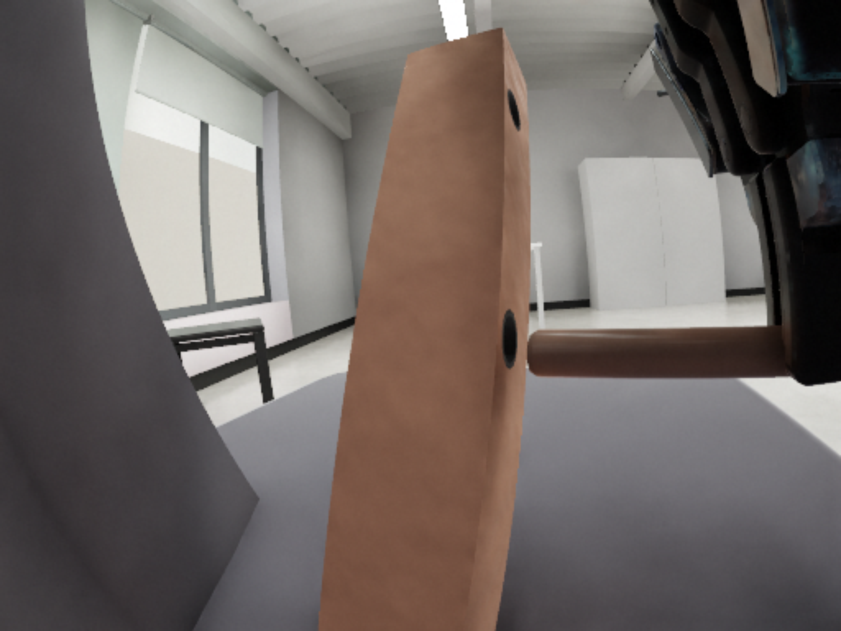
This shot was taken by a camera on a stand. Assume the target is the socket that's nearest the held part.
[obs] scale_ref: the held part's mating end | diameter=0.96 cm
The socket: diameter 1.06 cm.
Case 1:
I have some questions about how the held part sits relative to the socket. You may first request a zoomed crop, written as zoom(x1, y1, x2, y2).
zoom(400, 220, 710, 530)
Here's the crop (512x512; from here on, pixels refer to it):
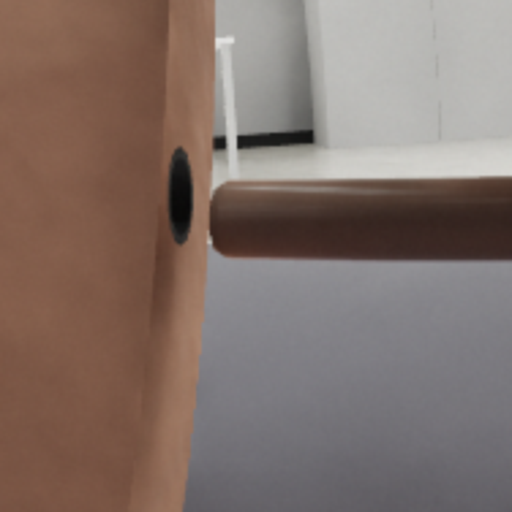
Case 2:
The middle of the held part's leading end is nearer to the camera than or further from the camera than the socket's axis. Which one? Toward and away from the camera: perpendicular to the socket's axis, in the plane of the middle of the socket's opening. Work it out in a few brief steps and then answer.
Leading end at (217, 218), socket at (181, 196)
Gap along the axis ≈ 5.7 mm
Pushed straight in, it lands at (172, 219)
Its miss has a component of 8.5 px nearer to the camera
Scale that way ≈ 2.12 px/mm
Offset = 8.5 / 2.12 = 4.0 mm
Answer: Nearer
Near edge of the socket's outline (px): (169, 195)
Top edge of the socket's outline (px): (180, 155)
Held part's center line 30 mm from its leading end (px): (465, 219)
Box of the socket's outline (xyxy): [170, 155, 191, 236]
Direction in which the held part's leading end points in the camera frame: [-0.86, 0.02, 0.51]
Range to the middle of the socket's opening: 8.9 cm
